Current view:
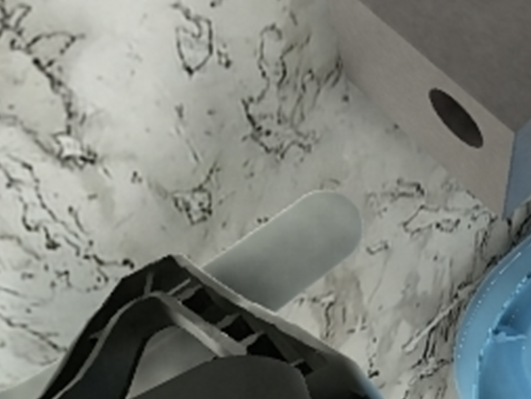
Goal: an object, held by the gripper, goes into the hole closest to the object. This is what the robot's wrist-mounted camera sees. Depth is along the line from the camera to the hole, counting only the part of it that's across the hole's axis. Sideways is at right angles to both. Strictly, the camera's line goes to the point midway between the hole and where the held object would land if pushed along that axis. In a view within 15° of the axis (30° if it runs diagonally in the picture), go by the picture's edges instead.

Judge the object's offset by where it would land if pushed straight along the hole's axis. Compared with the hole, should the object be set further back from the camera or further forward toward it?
Further back
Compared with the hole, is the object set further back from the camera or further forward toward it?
Further forward
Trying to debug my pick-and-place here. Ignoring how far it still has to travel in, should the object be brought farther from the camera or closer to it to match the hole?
Farther
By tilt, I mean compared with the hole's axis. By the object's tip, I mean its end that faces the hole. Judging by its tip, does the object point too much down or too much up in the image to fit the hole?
down
